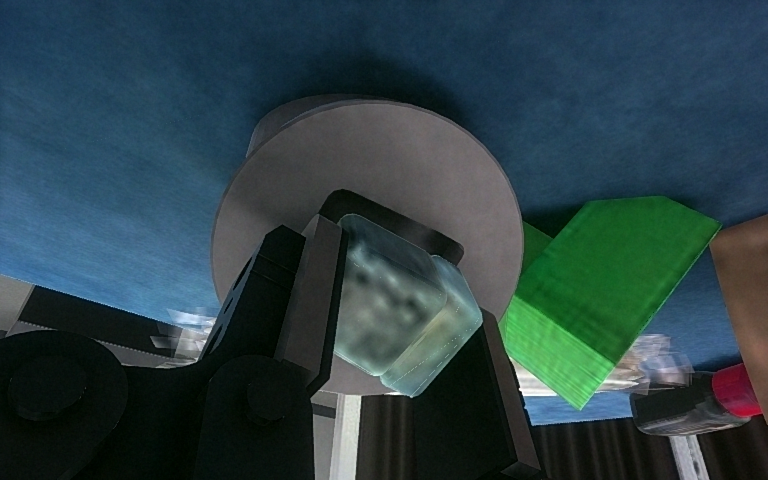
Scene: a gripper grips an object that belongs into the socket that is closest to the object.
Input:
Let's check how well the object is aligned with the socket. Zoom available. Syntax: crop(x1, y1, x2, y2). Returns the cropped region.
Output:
crop(200, 130, 500, 430)
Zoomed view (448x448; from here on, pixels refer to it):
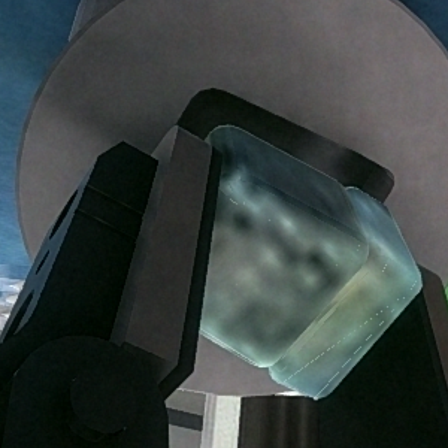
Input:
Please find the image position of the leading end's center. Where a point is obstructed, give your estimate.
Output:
x=265, y=218
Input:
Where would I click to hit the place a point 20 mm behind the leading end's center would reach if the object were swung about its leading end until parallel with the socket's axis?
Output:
x=282, y=278
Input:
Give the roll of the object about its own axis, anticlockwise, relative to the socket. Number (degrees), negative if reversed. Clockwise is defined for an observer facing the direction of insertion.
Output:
-4
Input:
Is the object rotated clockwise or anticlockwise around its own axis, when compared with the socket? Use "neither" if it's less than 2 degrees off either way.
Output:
Clockwise
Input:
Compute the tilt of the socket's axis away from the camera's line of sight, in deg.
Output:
22 degrees
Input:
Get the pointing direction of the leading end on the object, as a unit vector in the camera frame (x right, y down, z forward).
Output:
[-0.12, -0.41, 0.90]
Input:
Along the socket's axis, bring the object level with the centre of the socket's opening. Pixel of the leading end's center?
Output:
x=261, y=202
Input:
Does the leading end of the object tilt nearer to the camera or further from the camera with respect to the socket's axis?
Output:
Nearer
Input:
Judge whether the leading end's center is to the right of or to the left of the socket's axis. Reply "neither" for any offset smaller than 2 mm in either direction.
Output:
neither
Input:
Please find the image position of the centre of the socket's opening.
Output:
x=259, y=201
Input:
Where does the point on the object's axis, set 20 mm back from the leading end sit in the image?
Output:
x=282, y=292
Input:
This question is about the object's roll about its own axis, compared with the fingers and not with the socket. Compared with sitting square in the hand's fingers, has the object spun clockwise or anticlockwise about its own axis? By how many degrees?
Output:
Clockwise, 1 degree
